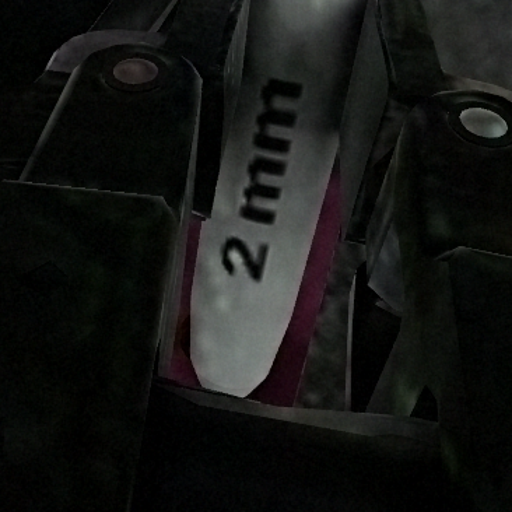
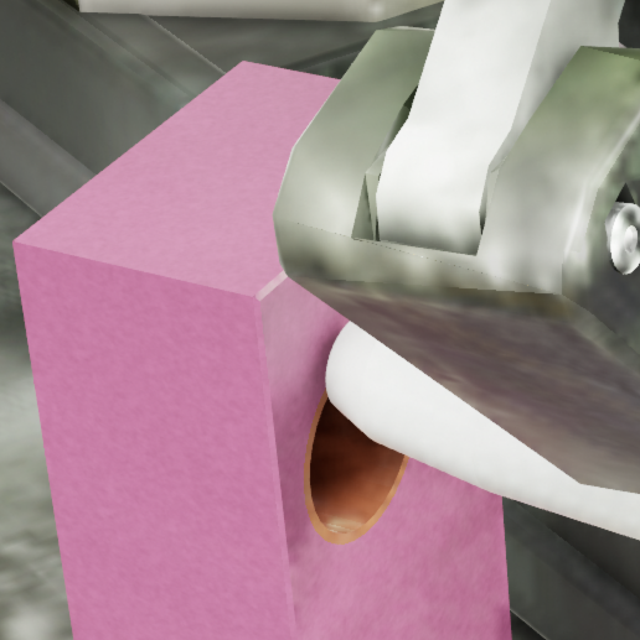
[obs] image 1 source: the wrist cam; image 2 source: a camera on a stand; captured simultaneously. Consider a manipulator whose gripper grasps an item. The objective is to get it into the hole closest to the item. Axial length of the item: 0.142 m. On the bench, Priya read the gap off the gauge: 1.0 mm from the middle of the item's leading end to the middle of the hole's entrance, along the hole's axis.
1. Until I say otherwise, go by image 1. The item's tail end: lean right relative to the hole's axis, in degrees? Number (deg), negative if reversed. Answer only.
0

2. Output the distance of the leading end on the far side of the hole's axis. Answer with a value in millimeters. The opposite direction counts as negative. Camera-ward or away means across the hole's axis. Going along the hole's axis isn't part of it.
-12.3

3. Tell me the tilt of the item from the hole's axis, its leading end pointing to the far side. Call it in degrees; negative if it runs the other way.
-3

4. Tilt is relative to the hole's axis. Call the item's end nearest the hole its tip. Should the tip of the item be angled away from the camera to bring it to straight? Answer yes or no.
yes
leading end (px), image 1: (225, 381)
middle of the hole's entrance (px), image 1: (229, 339)
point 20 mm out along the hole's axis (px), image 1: (241, 267)
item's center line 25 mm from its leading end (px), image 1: (244, 281)
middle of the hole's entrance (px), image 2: (361, 440)
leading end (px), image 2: (348, 360)
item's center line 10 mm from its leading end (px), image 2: (429, 383)
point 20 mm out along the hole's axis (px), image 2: (521, 480)
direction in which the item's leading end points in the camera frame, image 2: [-0.85, -0.27, 0.44]
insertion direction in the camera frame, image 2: [-0.85, -0.23, 0.47]
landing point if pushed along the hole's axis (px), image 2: (340, 358)
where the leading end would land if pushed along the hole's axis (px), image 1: (225, 385)
